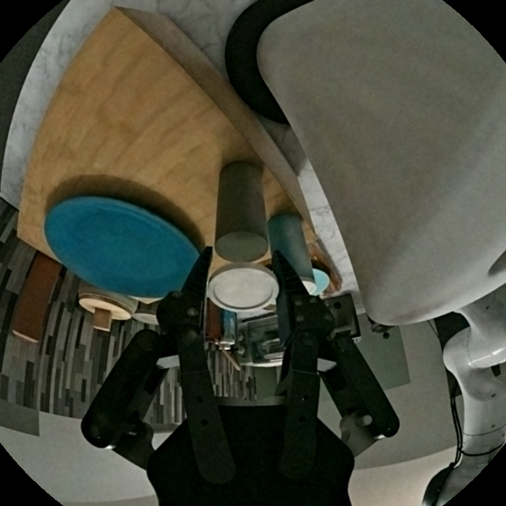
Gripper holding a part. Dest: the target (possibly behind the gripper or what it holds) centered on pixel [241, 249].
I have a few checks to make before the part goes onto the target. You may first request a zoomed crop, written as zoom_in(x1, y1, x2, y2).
zoom_in(170, 180, 320, 330)
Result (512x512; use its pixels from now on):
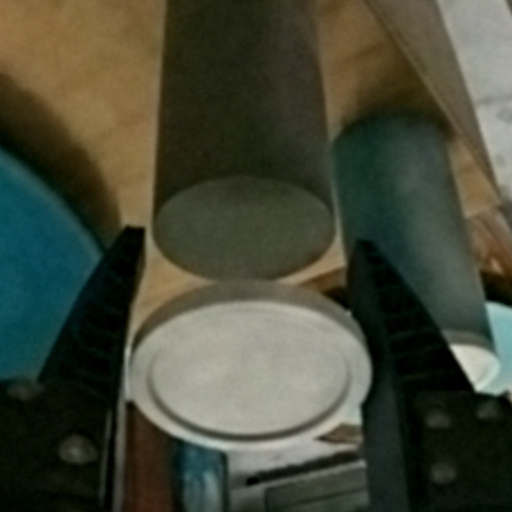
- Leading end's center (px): (248, 363)

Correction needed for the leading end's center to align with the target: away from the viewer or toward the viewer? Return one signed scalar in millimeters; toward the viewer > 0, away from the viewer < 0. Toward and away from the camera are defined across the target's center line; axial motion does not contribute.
-7
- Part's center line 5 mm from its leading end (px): (248, 385)
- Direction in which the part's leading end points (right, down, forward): [-0.04, -0.66, 0.75]

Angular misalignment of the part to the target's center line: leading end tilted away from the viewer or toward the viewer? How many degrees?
Away, 14°

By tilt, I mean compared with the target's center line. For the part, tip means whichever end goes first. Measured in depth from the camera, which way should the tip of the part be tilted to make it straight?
Toward the camera
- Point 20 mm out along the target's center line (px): (245, 320)
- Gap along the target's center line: 33 mm
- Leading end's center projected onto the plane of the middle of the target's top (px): (244, 215)
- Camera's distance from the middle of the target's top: 15.4 cm
